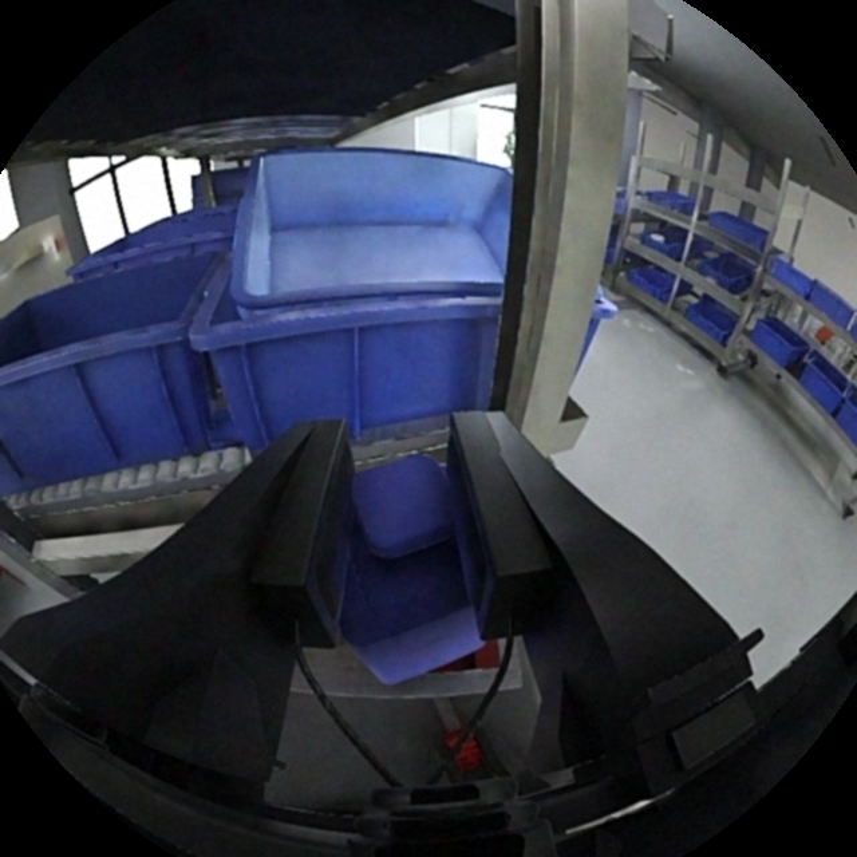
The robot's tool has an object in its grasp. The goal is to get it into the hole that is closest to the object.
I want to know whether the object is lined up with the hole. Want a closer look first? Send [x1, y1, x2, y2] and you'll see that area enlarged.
[230, 370, 580, 720]
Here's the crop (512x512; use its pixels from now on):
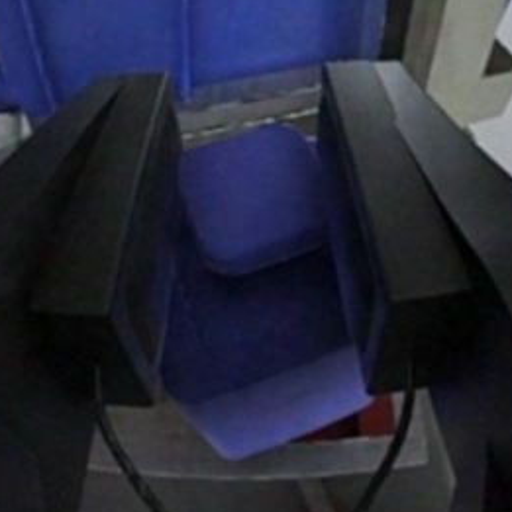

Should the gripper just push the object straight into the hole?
Not yet. Tilt the object's tail end 5.2 degrees down in the image, pivoting on its leading end. Turn it 21.2 degrees clockwise, as seen from its tail end. Move the object 10 mm right and 1 mm up in the image. Then push it straight in.

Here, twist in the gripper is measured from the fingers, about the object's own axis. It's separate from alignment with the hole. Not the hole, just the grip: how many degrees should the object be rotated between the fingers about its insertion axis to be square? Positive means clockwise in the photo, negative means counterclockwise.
19.5°

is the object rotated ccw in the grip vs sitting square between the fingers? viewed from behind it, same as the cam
yes

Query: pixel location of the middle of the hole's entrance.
(305, 368)

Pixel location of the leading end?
(272, 369)

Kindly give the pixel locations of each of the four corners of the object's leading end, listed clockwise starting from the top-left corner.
(173, 332), (312, 283), (378, 401), (224, 464)

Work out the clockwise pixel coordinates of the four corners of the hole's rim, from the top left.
(224, 300), (377, 293), (395, 434), (224, 444)

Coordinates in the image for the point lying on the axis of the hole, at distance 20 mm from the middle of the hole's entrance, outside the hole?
(307, 352)

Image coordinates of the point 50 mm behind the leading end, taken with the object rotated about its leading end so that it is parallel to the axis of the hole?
(263, 316)

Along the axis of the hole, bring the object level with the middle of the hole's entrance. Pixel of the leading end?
(272, 372)
